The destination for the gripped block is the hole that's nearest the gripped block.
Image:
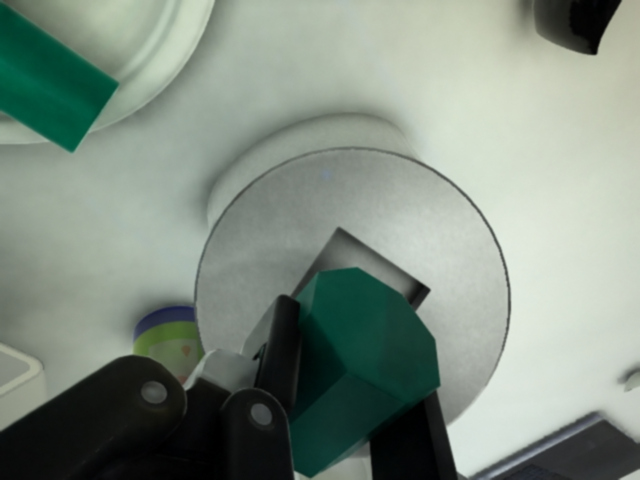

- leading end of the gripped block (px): [339, 321]
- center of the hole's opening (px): [350, 307]
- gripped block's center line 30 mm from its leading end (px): [330, 403]
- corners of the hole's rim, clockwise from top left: [338, 225], [431, 289], [362, 386], [270, 324]
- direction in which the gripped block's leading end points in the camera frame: [0.11, -0.55, 0.83]
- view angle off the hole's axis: 13°
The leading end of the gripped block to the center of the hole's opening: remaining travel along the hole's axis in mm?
Hard to tell from nearly end-on: roughly 12 to 30 mm. A look from the side would help.
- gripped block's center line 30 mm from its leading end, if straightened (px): [339, 352]
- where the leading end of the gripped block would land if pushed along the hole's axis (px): [339, 305]
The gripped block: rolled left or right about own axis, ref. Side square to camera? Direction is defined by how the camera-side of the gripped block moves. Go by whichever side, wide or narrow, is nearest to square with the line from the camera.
right
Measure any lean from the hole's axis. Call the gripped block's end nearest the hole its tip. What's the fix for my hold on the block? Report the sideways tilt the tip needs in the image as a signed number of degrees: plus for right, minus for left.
-5°
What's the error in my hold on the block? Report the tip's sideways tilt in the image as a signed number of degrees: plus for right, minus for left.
5°
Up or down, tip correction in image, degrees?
Down 28°
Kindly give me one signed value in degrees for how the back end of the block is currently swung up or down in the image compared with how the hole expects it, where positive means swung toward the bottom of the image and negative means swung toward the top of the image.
+28°
